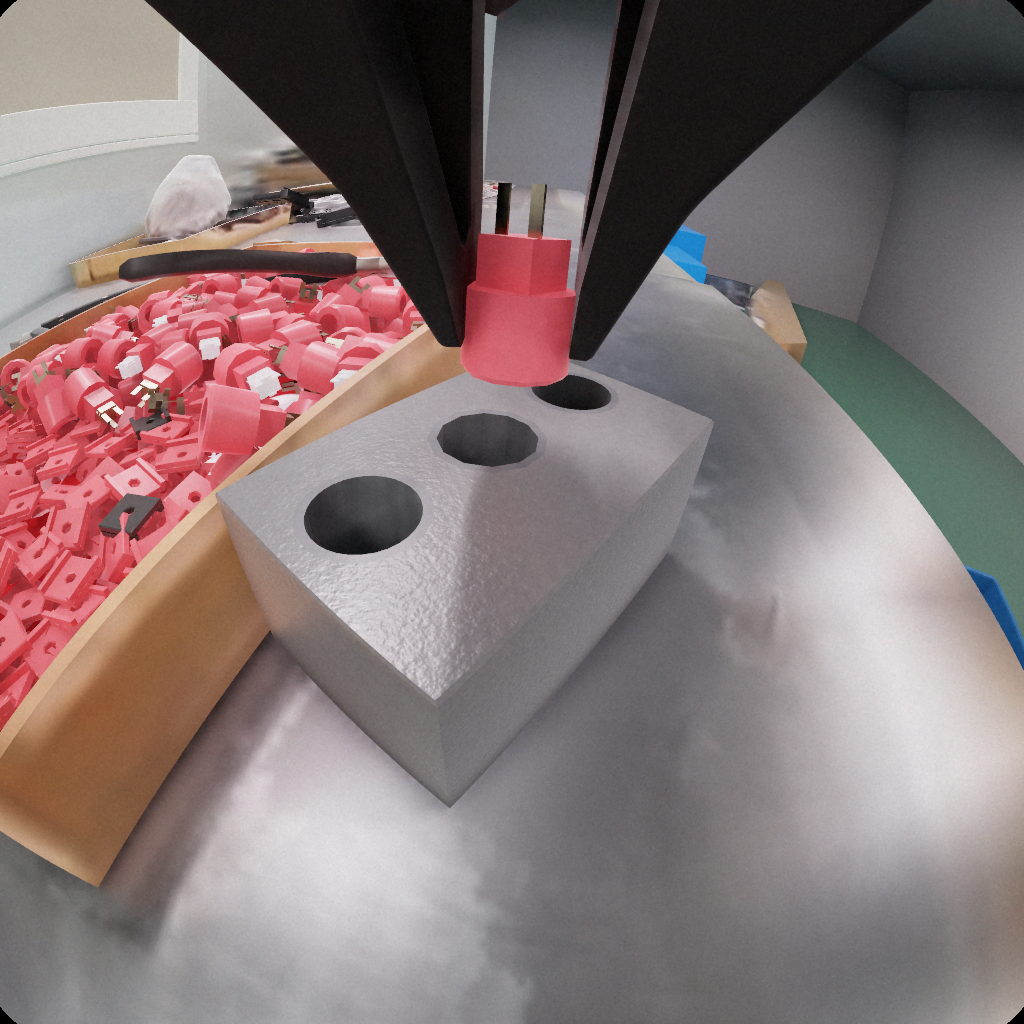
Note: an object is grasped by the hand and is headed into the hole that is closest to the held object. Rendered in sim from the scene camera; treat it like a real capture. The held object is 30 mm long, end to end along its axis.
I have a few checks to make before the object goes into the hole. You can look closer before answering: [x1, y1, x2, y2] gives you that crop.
[330, 60, 770, 500]
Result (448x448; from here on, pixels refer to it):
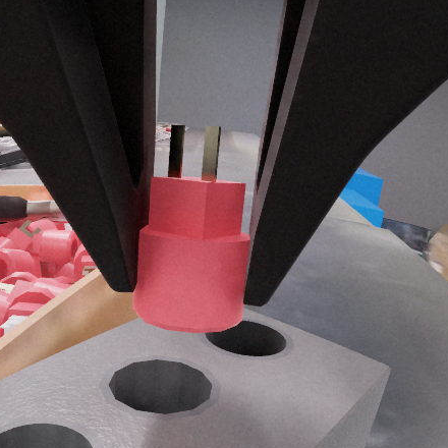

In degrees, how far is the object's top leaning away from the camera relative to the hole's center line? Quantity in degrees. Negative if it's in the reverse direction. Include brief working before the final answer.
Bottom at [188, 315]
20 mm back along its center line: [198, 189]
If it were straight, that would be at [199, 190]
The difference has a component of 1.7 px away from the camera
At about 1.03 px/mm, that's 1.7 / 1.03 = 1.7 mm
Its top leans asin(1.7 / 20) = 5° that way, so its bottom points towards the camera
Final answer: 5

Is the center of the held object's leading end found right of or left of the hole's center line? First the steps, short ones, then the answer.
Bottom at [188, 315], hole at [160, 384]
Gap along the axis ≈ 14.1 mm
Pushed straight in, it lands at [181, 390]
Its miss has a component of 21.5 px right
Scale that way ≈ 5.77 px/mm
Offset = 21.5 / 5.77 = 3.7 mm
Final answer: Right

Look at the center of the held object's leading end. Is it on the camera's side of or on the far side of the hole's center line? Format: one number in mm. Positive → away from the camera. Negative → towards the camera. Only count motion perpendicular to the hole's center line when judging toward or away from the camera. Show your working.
Bottom at [188, 315], hole at [160, 384]
Gap along the axis ≈ 14.1 mm
Pushed straight in, it lands at [181, 390]
Its miss has a component of 4.4 px towards the camera
Scale that way ≈ 3.02 px/mm
Offset = 4.4 / 3.02 = 1.5 mm
Final answer: -1.5
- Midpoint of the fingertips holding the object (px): [193, 274]
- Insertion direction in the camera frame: [-0.07, 0.76, 0.64]
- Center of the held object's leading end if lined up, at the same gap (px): [165, 310]
